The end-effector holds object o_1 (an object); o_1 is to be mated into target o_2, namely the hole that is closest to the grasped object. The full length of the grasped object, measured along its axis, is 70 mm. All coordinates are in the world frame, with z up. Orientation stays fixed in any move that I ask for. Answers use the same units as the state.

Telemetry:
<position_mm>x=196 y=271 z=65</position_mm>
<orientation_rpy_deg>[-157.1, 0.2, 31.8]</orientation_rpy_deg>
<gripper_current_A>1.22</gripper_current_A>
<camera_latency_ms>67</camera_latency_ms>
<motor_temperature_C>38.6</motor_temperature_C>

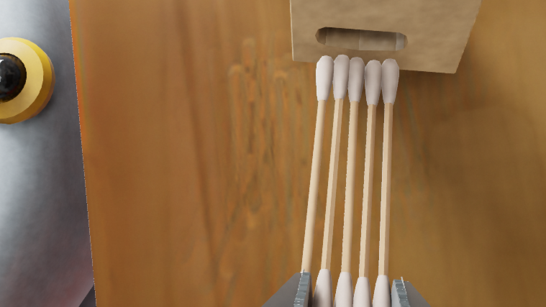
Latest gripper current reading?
1.22 A
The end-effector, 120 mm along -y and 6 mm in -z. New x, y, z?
x=196 y=151 z=59
